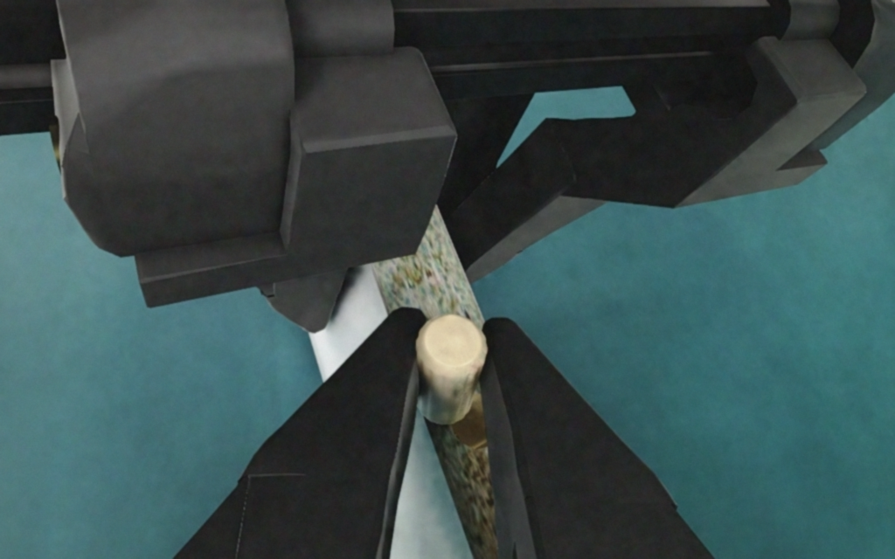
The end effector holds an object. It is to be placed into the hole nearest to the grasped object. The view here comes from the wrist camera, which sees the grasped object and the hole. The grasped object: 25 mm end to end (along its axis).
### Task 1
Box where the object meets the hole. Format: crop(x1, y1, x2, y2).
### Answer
crop(230, 219, 570, 559)
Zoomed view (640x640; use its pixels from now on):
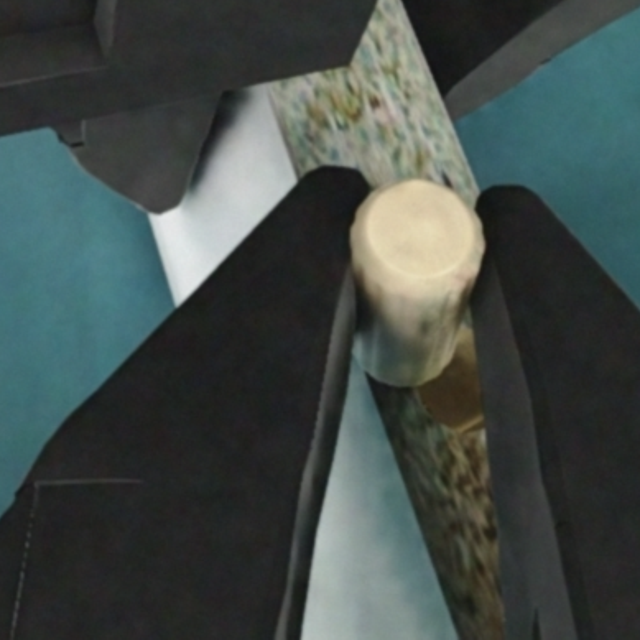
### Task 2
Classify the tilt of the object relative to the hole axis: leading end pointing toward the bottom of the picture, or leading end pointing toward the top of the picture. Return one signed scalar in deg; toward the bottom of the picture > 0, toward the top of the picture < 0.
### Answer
-2
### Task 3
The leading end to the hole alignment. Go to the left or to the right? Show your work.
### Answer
Leading end at [401, 342], hole at [465, 379]
Gap along the axis ≈ 3.8 mm
Pushed straight in, it lands at [386, 356]
Its miss has a component of 79.0 px to the left
Scale that way ≈ 12.0 px/mm
Offset = 79.0 / 12.0 = 6.6 mm
Answer: Right
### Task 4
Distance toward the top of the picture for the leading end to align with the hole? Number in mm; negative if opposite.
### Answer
-1.2
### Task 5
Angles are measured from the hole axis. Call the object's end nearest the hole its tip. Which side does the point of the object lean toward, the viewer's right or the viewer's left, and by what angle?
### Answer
The viewer's right, 15°
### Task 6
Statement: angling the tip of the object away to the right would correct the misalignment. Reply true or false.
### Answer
false
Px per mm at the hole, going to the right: 11.8
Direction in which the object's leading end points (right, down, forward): [-0.05, 0.44, 0.89]
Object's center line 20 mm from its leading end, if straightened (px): [498, 249]
